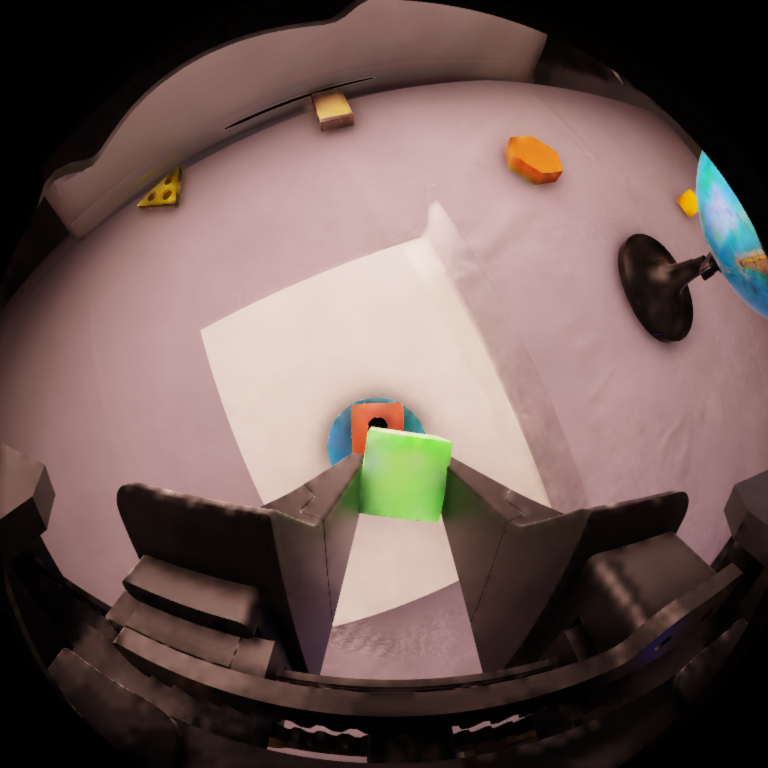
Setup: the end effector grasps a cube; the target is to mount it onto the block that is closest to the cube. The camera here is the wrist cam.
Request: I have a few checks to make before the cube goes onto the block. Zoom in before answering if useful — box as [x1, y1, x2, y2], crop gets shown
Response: [290, 380, 470, 560]
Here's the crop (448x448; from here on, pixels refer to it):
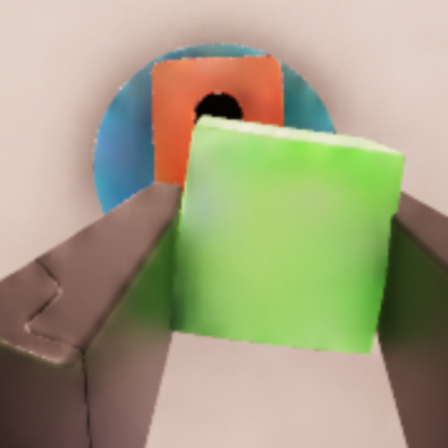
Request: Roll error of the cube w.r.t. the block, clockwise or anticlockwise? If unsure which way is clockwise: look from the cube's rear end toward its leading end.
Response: Clockwise
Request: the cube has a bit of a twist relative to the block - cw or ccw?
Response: cw
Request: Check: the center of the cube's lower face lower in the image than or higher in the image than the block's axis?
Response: Lower
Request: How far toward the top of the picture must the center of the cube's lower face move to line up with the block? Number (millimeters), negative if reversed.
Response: 4.4
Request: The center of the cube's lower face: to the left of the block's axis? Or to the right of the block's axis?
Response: Right
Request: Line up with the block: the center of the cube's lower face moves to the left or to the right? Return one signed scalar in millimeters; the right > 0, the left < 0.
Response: -8.1
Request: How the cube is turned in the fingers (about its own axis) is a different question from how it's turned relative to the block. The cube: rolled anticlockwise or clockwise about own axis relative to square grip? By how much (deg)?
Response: 6 degrees clockwise
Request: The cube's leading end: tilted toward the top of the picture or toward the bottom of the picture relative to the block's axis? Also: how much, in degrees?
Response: 2 degrees up
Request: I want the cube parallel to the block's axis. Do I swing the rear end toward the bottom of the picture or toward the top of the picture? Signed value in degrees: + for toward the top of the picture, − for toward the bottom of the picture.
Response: 2
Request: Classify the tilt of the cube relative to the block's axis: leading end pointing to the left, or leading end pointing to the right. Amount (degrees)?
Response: 1 degree right
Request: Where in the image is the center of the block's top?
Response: (220, 167)
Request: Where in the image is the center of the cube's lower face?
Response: (272, 210)
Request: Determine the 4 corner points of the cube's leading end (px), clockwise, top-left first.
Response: (200, 114), (368, 138), (341, 300), (175, 279)
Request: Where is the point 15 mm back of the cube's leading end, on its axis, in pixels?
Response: (278, 228)
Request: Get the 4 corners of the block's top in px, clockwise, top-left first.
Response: (149, 59), (281, 54), (290, 272), (159, 278)
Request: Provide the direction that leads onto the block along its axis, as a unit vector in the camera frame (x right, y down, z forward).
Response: [-0.02, 0.12, 0.99]
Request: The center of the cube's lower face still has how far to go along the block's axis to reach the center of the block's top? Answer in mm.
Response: Can't tell exactly from nearly end-on: about 21 to 37 mm. A look from the side would settle it.
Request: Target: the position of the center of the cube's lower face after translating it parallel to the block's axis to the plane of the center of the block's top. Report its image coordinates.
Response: (261, 190)
